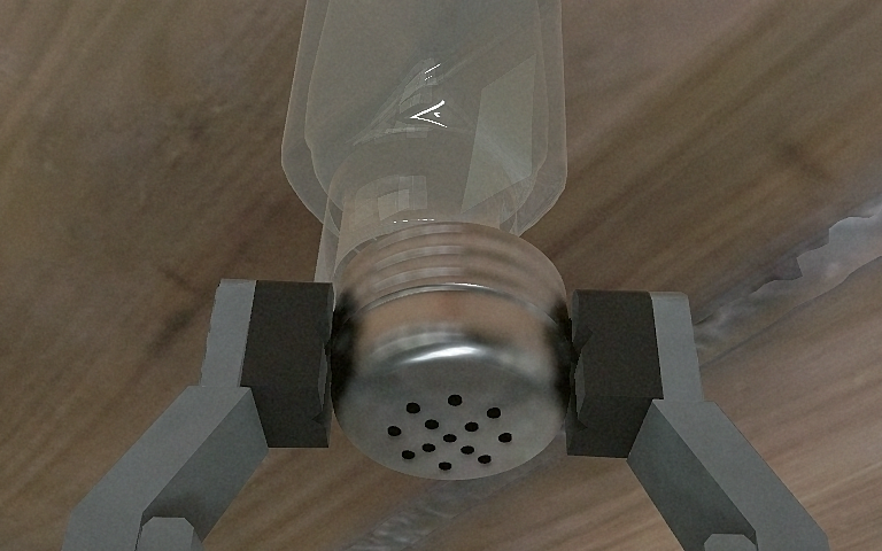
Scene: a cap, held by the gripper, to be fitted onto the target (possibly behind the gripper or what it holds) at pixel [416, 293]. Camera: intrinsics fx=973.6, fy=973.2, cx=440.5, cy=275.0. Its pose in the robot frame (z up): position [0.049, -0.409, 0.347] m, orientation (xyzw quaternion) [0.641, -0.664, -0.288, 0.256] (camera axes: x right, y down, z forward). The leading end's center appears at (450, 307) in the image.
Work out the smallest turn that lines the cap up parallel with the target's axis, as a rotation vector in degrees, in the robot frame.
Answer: [-1, 0, 0]

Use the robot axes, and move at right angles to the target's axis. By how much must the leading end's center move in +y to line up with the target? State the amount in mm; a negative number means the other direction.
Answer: 5

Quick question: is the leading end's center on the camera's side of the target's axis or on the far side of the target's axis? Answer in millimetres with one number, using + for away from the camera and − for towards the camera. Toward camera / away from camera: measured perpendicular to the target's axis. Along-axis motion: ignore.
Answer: -2

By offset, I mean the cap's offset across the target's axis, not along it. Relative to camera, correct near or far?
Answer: Far

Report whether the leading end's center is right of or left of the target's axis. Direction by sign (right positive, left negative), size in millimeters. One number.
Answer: 5

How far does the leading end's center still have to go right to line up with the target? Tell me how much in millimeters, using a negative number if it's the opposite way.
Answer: -5

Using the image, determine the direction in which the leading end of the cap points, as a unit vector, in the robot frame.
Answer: [0.00, 0.02, -1.00]

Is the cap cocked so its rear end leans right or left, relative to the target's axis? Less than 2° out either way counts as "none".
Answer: none

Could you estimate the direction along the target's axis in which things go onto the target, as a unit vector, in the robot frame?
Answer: [0.00, 0.00, -1.00]

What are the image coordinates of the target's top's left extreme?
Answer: (313, 288)

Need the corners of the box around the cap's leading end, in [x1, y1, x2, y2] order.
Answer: [336, 221, 566, 379]

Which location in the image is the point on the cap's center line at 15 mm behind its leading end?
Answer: (450, 391)

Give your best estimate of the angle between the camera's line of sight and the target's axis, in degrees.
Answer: 46

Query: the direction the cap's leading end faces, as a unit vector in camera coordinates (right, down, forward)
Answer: [0.01, -0.71, 0.70]

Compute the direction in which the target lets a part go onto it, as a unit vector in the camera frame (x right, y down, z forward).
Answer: [0.03, -0.71, 0.70]

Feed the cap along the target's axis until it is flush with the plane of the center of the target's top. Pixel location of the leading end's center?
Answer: (451, 284)

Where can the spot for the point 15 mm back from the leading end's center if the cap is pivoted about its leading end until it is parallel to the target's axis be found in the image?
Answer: (448, 390)
